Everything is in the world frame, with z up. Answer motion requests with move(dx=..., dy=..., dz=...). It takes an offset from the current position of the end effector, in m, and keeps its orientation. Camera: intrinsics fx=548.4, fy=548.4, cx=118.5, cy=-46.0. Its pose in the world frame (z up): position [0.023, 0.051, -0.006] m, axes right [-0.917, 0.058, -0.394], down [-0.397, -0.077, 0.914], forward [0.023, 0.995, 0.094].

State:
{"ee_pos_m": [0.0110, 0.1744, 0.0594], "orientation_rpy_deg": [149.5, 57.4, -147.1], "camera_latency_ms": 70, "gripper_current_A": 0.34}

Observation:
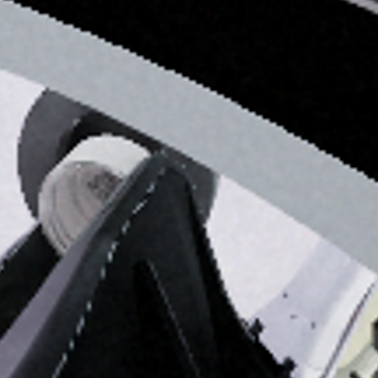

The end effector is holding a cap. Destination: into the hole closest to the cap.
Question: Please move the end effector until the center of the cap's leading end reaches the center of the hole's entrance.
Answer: move(dx=0.0024, dy=0.0096, dz=0.0014)
